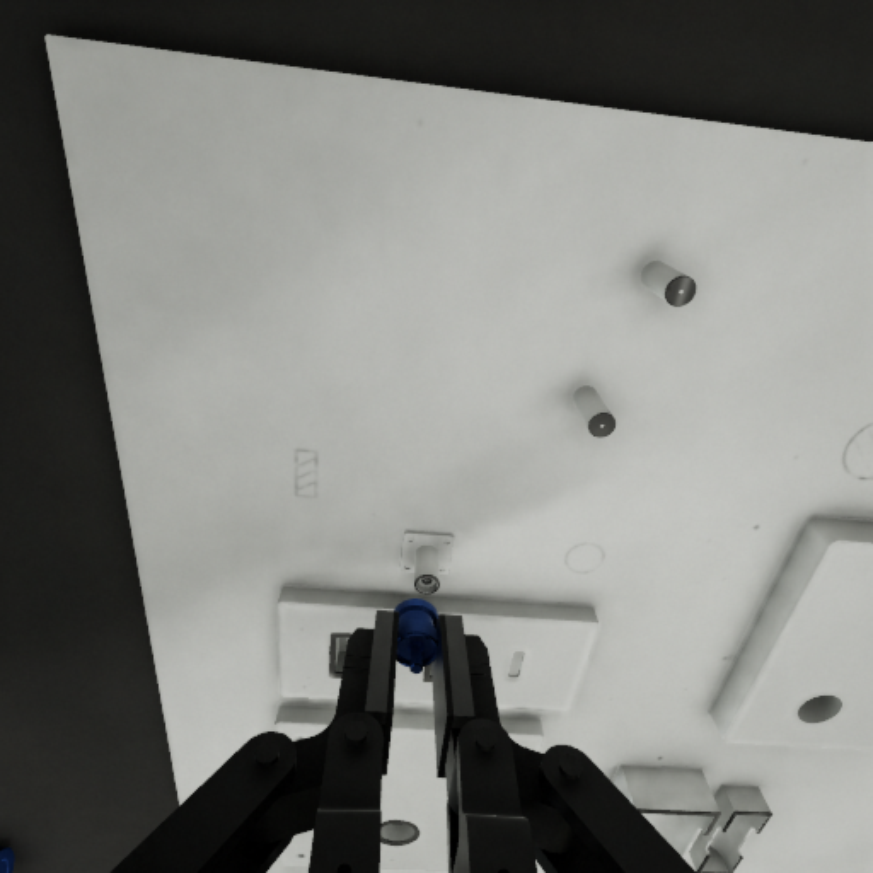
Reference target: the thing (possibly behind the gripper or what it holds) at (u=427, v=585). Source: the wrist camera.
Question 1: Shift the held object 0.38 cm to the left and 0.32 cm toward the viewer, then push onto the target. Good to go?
Not yet. That move goes the wrong way. Swing the held object's rear end 7° away from the viewer, pivoting on its leading end. Shift the held object 0.38 cm to the right and 0.32 cm toward the viewer. Then guide it straight on.
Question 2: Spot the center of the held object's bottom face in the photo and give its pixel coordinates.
x=415, y=616
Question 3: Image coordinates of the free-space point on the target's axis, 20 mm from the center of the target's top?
x=427, y=632
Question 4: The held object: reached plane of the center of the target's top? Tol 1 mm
no
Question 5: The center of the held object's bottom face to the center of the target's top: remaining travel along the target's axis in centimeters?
1.04 cm
